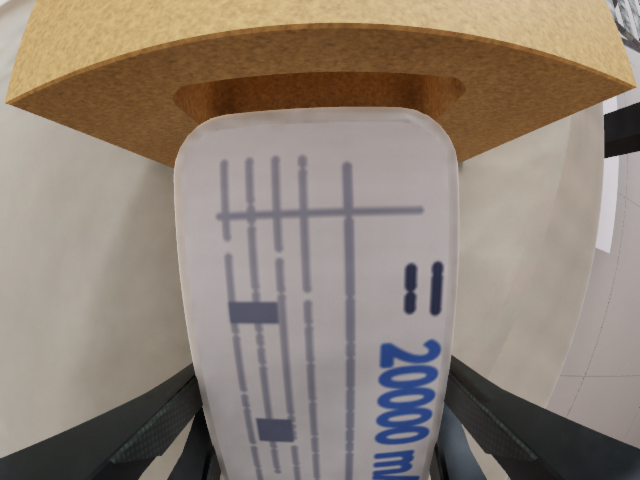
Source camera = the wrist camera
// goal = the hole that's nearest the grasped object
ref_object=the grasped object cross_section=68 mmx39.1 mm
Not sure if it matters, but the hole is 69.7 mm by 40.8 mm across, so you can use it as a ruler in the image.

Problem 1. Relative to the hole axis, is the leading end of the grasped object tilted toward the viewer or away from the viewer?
toward

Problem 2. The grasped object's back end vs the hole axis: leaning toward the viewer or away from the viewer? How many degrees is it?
away, 4°

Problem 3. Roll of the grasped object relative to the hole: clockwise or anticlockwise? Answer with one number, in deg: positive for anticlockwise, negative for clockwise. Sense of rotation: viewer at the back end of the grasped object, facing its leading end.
2

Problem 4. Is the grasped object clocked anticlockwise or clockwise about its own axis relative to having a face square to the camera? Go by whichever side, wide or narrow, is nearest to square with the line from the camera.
anticlockwise

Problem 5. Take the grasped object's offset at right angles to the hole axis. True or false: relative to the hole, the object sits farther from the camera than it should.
True

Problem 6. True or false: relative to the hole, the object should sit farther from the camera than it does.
False

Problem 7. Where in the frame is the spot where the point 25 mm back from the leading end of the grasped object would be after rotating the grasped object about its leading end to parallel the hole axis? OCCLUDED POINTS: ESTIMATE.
(317,213)

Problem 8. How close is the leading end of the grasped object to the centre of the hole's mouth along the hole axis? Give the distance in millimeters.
3 mm

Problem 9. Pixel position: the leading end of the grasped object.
(314,121)

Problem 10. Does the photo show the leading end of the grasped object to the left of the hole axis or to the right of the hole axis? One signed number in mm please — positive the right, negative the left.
-2

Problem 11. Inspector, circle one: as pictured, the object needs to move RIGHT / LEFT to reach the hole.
Right

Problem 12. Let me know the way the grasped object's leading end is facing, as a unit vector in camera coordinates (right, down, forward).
[-0.03, -0.99, -0.11]

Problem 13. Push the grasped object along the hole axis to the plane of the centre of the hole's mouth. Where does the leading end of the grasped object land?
(313,111)

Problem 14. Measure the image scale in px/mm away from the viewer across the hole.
1.4

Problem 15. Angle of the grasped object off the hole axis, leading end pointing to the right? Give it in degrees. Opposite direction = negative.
0

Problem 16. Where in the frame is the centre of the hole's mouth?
(319,107)

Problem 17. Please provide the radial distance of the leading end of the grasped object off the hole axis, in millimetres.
3 mm
